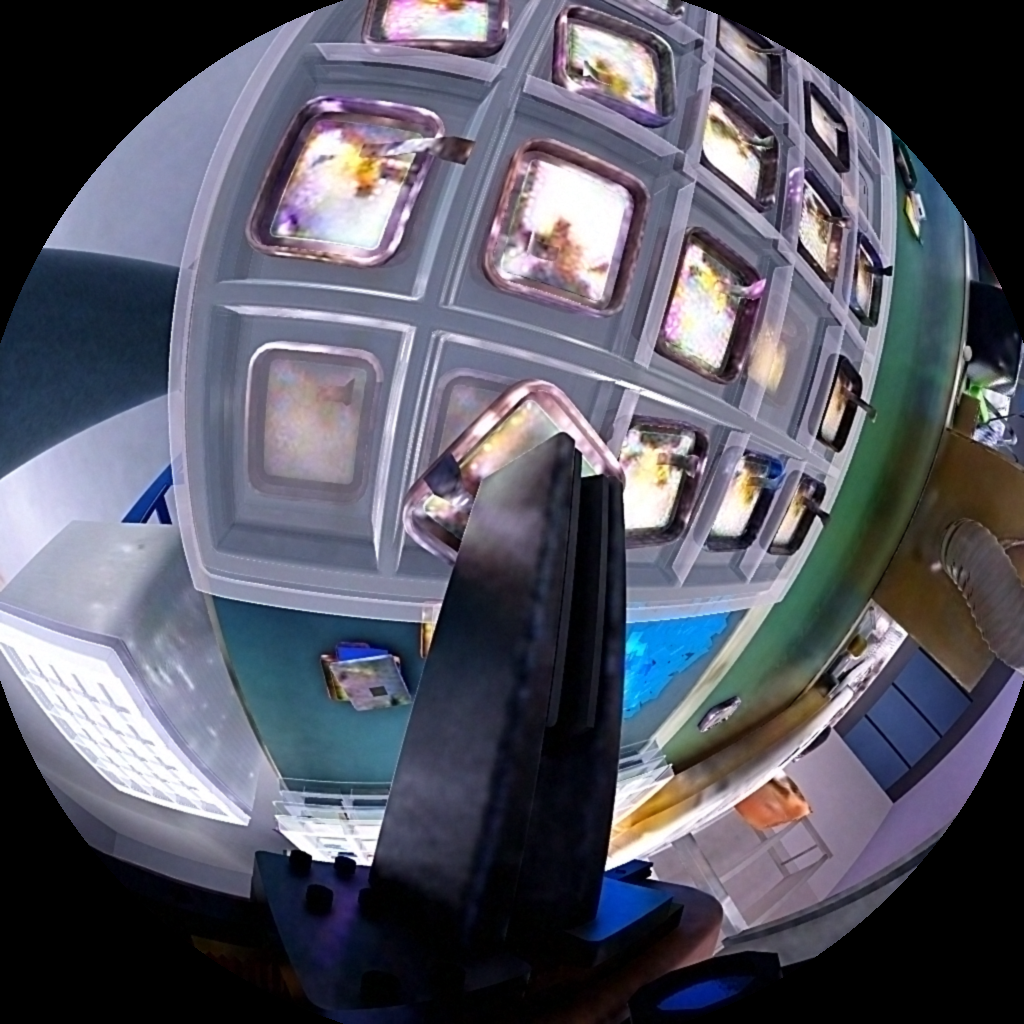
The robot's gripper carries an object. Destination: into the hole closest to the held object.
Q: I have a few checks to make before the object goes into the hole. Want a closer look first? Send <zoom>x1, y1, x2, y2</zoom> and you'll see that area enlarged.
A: <zoom>230, 230, 710, 710</zoom>
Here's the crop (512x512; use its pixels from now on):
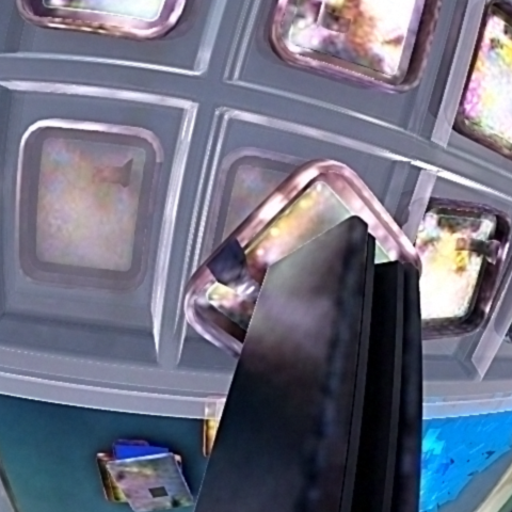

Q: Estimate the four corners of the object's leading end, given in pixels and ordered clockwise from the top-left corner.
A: [318, 143], [413, 258], [288, 377], [171, 294]

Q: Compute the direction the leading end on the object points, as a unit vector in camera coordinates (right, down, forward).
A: [-0.28, -0.46, 0.84]

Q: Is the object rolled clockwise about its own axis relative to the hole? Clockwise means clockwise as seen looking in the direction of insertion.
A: yes

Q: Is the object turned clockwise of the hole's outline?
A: Yes.

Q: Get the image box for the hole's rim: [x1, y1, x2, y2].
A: [176, 105, 423, 378]

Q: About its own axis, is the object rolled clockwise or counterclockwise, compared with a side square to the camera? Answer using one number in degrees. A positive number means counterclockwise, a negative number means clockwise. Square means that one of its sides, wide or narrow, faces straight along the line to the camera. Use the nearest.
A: 10

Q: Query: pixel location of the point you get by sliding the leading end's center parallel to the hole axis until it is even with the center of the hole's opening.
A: [295, 266]

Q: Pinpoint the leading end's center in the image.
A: [301, 274]

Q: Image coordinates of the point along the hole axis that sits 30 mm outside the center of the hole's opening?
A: [339, 329]

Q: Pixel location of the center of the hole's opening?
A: [296, 265]

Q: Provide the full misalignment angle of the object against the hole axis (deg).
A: 1°
